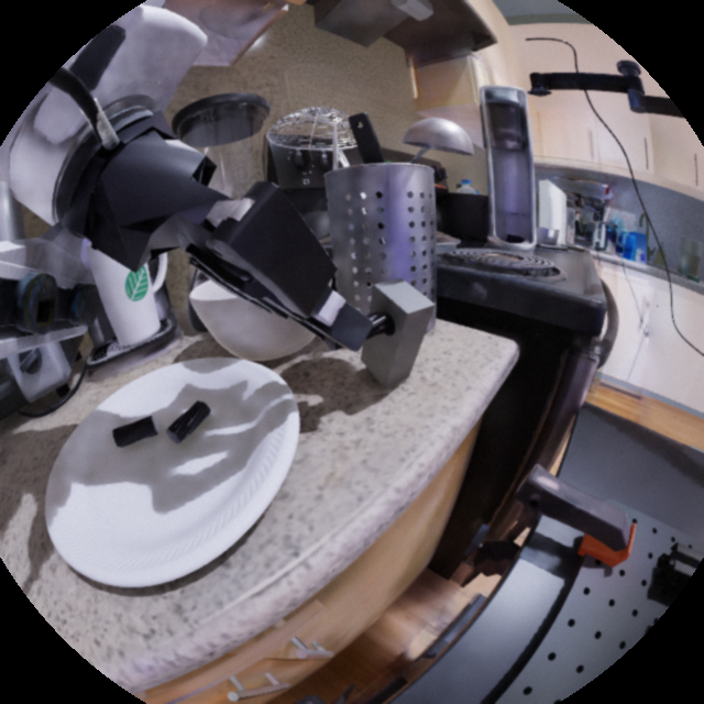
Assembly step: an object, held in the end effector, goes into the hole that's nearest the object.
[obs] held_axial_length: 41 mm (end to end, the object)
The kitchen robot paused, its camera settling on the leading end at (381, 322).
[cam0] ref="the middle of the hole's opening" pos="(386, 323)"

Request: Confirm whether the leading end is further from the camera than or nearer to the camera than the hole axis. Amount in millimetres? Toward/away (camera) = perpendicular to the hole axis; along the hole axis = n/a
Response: nearer, 1 mm
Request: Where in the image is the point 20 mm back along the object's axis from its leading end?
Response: (356, 330)
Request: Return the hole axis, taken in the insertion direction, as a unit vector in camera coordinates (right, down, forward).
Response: [0.84, -0.32, 0.44]
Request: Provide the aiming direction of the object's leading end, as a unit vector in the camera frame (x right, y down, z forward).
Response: [0.84, -0.32, 0.44]
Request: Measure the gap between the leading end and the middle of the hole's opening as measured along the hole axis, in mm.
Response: 4 mm
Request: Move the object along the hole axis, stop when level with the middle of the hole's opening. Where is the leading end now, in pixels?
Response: (386, 320)
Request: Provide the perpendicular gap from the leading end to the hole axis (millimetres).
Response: 2 mm
